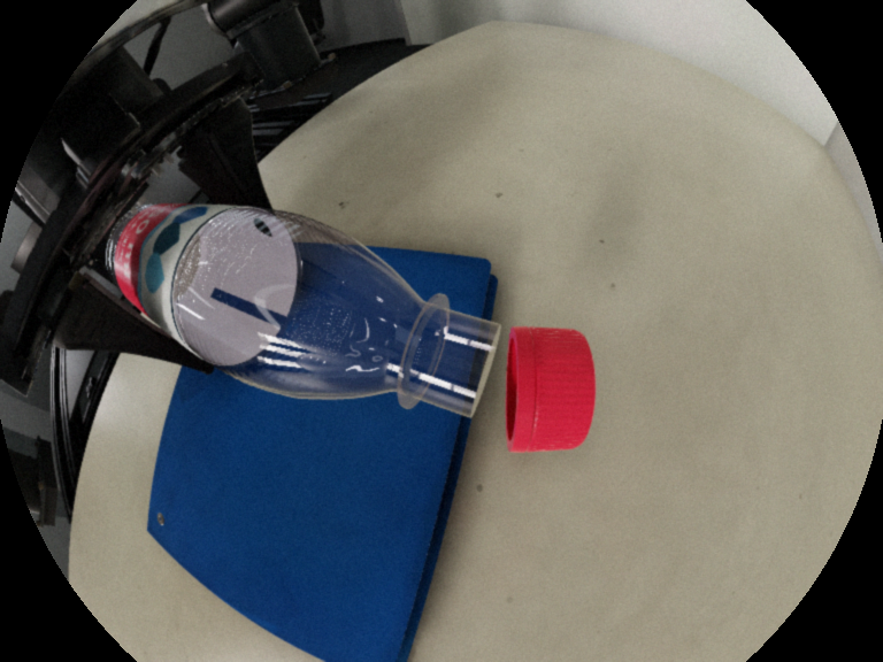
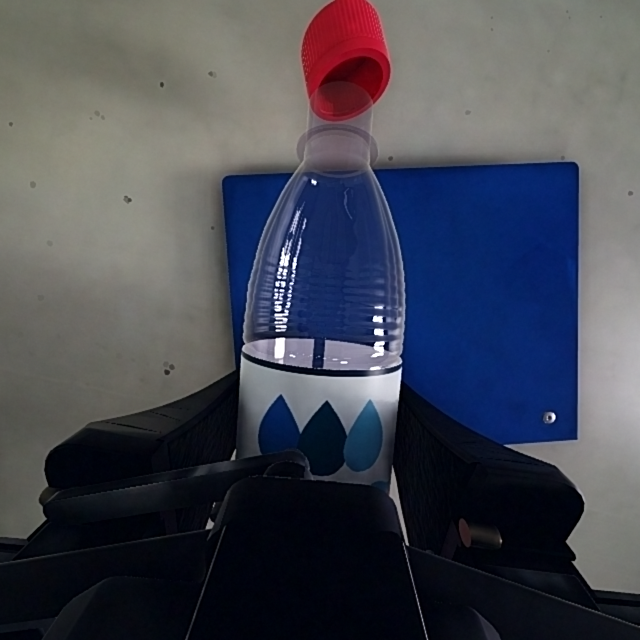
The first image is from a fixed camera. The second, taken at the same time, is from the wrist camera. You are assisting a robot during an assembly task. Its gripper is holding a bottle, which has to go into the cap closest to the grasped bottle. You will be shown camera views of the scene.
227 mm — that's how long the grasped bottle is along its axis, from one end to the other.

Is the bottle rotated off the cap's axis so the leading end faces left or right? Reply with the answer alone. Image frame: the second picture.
right
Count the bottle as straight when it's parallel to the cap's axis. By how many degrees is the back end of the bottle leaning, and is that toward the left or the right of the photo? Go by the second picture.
16°, toward the left.
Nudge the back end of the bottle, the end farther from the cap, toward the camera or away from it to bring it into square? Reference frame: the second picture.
Away from it
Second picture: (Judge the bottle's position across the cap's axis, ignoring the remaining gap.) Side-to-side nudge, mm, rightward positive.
4.6 mm
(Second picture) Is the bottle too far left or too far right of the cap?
left
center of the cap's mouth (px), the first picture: [511, 389]
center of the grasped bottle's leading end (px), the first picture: [486, 371]
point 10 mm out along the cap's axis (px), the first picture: [471, 388]
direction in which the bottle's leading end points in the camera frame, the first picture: [0.93, 0.28, -0.24]
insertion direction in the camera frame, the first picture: [0.99, 0.01, -0.13]
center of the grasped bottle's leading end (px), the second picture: [340, 110]
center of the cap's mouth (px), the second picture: [349, 90]
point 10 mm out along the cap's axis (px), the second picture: [354, 116]
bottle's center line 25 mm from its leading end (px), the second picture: [335, 176]
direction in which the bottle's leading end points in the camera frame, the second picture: [0.08, -1.00, -0.05]
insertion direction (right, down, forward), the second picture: [-0.22, -0.97, -0.06]
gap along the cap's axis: 6.2 mm
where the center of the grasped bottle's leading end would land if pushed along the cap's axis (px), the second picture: [337, 93]
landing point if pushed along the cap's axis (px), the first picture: [510, 371]
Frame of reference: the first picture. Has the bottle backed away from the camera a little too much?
Yes
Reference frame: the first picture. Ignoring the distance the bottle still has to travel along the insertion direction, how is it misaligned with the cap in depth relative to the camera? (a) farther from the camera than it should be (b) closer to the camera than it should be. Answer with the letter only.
a
